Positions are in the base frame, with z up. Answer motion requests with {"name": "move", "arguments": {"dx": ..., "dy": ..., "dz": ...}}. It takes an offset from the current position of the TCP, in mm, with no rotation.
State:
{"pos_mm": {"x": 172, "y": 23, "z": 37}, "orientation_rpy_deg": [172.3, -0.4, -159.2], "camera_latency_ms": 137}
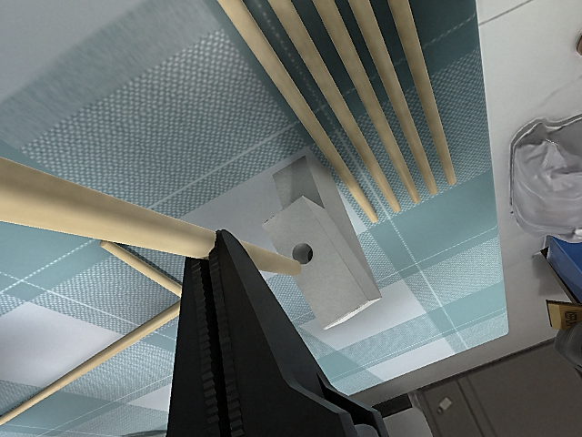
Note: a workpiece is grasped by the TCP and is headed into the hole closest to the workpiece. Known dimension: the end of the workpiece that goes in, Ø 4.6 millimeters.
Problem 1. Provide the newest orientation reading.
[172.3, -0.4, -159.2]
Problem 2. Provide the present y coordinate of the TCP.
23
